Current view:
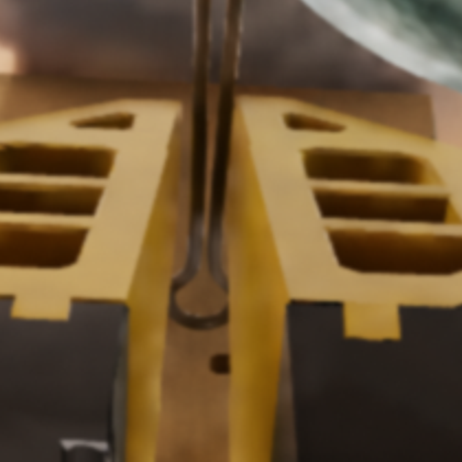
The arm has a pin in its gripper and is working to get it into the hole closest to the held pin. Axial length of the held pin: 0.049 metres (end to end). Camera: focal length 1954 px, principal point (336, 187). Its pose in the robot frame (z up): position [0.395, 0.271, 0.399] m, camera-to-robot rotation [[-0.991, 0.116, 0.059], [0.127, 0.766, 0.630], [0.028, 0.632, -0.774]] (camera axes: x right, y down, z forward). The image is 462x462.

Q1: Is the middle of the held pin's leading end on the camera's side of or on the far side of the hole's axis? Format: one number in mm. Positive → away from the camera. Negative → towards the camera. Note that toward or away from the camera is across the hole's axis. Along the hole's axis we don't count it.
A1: 0.1

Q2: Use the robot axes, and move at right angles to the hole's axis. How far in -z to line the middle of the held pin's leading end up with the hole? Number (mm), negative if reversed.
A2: -0.3

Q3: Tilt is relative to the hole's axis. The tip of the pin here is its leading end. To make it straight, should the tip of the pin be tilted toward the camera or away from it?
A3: The tip should be tilted 1.6° away from the camera.

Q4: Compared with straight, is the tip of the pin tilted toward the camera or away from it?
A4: The tip is tilted 1.6° toward the camera.

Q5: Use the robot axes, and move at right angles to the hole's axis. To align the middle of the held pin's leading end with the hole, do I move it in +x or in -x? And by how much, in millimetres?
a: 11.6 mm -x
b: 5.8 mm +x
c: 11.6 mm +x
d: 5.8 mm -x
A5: d

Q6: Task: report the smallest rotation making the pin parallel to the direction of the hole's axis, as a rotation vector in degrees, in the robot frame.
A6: [-2, 0, 0]

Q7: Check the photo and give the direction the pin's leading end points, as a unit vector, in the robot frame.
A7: [0.21, 0.98, 0.03]

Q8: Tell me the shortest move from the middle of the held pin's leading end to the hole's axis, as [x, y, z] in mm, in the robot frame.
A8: [-5.8, 1.2, 0.3]

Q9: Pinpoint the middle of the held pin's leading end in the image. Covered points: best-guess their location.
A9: (200, 328)

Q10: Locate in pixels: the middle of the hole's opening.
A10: (255, 364)

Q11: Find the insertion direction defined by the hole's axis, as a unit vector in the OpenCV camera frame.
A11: [-0.08, 0.77, 0.63]

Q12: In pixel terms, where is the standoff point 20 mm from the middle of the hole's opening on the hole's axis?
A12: (266, 218)

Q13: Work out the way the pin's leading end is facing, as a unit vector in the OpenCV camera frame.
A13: [-0.08, 0.79, 0.61]

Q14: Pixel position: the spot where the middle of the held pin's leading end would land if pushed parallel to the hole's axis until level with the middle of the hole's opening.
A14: (198, 360)

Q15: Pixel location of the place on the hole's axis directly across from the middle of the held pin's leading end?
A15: (257, 332)

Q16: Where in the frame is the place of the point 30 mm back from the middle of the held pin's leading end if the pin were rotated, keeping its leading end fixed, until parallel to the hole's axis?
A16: (212, 94)

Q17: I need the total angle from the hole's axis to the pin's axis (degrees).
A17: 1.6°
